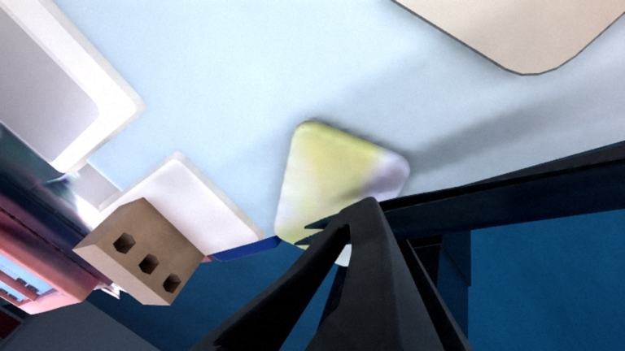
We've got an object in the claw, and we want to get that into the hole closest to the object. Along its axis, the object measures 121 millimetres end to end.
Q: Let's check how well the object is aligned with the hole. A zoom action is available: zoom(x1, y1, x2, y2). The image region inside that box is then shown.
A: zoom(70, 51, 370, 351)
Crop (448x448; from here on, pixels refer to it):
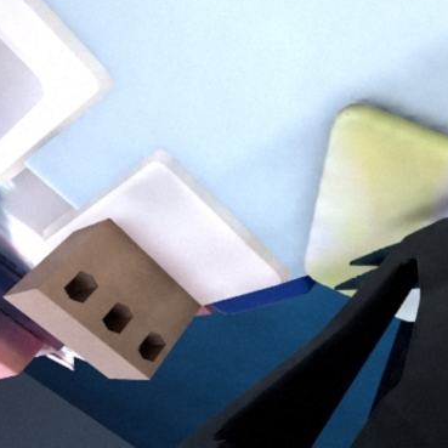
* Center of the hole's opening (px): (118, 318)
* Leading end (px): (343, 275)
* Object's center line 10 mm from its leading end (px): (364, 271)
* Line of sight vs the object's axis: 38 degrees
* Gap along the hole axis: 140.8 mm
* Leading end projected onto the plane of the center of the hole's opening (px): (117, 308)
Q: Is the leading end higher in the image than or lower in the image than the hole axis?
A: Higher
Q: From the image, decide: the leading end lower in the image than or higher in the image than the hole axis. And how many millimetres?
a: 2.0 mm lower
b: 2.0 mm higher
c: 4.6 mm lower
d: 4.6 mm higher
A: d
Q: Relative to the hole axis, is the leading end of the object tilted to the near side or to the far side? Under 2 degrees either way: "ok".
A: Far side
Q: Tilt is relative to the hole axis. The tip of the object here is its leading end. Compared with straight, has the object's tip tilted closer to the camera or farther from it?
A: Farther from the camera.
